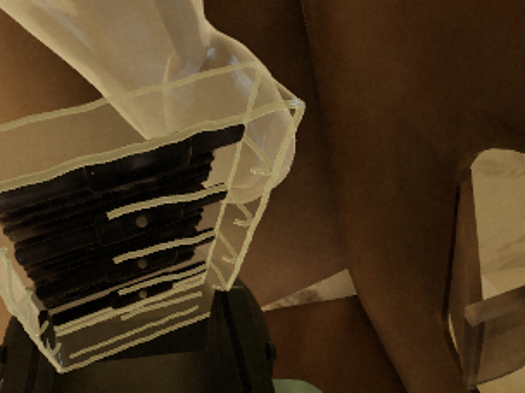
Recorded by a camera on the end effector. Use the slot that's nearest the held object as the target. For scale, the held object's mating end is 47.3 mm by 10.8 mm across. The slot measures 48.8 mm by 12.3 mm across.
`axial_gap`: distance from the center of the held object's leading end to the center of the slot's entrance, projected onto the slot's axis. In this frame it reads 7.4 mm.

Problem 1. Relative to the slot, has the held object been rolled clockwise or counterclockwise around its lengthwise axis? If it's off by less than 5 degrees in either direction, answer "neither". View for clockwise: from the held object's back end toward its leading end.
counterclockwise
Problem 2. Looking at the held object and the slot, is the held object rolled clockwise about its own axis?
no
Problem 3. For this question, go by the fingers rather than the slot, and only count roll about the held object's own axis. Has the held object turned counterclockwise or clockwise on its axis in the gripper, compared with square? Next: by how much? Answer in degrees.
20.0 degrees counterclockwise
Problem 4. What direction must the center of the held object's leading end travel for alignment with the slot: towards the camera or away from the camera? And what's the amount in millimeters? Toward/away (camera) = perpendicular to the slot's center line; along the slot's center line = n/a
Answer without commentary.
0.1 mm away
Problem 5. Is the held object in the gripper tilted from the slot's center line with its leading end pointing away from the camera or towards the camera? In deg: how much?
9.6 degrees away
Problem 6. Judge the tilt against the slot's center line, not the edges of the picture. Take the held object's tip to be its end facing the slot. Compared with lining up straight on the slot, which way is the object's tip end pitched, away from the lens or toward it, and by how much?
Away from the lens, 9.6°
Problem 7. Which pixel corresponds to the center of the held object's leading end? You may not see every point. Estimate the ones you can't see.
(137, 325)
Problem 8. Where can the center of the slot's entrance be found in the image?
(137, 337)
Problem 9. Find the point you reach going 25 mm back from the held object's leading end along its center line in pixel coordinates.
(135, 288)
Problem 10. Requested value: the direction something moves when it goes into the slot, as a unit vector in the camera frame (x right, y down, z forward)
[0.00, 0.64, 0.77]
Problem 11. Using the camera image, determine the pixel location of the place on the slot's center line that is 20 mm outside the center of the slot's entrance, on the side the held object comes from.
(134, 301)
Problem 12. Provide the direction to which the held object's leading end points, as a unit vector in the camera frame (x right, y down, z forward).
[-0.03, 0.51, 0.86]
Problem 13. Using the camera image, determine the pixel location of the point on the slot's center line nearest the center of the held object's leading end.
(136, 325)
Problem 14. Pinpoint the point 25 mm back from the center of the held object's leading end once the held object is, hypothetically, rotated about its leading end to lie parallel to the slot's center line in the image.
(133, 273)
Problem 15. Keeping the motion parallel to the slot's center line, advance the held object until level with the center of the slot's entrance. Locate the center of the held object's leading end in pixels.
(138, 338)
